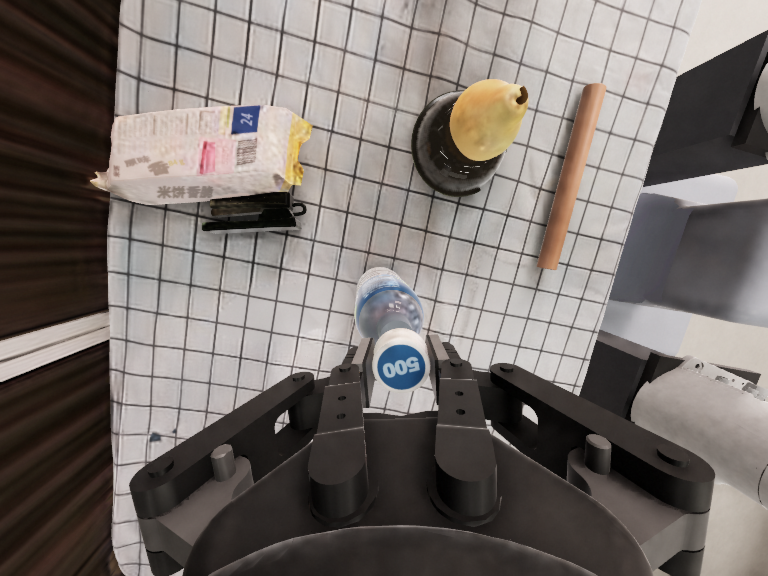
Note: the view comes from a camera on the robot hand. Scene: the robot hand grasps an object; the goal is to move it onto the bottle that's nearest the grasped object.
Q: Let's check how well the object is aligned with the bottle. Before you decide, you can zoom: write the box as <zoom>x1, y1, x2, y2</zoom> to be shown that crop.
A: <zoom>330, 290, 460, 420</zoom>
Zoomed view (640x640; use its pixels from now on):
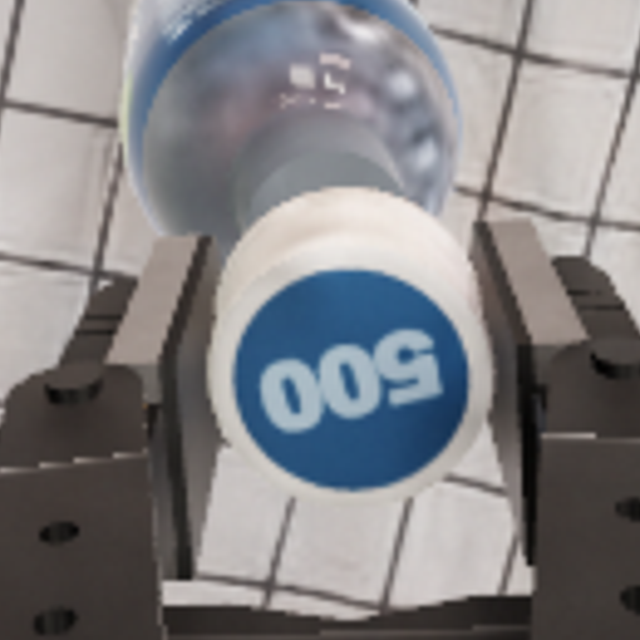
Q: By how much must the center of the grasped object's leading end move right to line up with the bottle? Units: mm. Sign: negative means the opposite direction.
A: 1.3
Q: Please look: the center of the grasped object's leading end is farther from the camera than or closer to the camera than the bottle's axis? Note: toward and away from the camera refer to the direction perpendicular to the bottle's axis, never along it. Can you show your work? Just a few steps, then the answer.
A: Leading end at (347, 315), bottle at (329, 231)
Gap along the axis ≈ 39.8 mm
Pushed straight on, it lands at (309, 201)
Its miss has a component of 35.4 px closer to the camera
Scale that way ≈ 6.4 px/mm
Offset = 35.4 / 6.4 = 5.5 mm
Answer: Closer
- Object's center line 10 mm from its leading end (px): (349, 352)
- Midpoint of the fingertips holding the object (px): (348, 326)
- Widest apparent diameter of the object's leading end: 266 px
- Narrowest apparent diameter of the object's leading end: 251 px
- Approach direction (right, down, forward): [-0.08, -0.18, 0.98]
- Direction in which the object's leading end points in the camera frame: [0.05, -0.16, 0.99]
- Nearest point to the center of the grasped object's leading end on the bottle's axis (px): (372, 352)
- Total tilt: 7 degrees
